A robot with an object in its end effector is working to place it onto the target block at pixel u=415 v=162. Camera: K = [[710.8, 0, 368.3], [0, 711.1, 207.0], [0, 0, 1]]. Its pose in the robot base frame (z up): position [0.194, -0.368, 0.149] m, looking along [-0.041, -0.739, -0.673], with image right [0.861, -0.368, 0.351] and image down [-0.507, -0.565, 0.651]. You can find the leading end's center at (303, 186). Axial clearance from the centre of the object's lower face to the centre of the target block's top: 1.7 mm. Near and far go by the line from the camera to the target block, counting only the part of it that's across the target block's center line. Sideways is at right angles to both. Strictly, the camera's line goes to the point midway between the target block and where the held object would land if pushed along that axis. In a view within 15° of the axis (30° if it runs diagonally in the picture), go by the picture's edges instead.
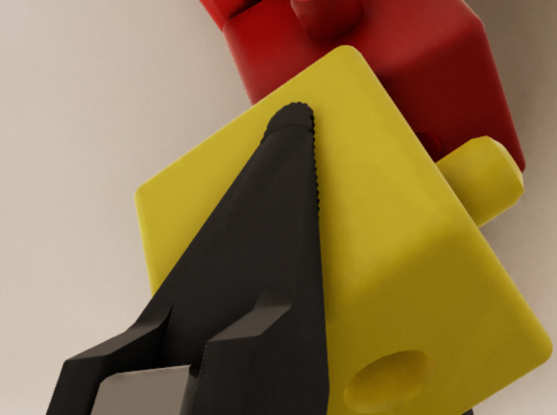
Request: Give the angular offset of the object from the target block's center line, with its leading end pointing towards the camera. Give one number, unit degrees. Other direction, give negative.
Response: -1
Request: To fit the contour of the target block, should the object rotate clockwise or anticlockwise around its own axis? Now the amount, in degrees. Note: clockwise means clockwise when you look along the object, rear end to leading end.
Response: clockwise, 5 deg
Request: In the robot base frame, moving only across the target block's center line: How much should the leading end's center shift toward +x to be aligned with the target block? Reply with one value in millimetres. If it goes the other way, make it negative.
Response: 16.1
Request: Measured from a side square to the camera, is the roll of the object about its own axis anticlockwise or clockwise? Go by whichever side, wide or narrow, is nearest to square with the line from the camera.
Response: anticlockwise
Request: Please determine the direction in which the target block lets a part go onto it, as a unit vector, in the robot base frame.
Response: [0.00, 0.00, -1.00]
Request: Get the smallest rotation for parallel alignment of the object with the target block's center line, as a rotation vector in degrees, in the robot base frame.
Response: [1, 0, 0]
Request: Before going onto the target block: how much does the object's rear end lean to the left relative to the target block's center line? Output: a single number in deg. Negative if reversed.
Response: 0
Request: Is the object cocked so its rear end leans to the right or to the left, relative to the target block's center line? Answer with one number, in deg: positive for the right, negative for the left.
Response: 0
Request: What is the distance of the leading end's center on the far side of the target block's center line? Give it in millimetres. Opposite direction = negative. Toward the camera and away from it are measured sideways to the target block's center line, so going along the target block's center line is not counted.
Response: -8.9
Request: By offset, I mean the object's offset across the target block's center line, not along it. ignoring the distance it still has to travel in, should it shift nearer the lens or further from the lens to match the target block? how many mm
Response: further from the lens, 8.9 mm
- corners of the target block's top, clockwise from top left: (271, 149), (481, 23), (531, 173), (363, 271)
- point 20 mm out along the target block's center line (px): (473, 251)
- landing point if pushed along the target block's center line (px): (299, 179)
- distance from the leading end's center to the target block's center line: 18.7 mm
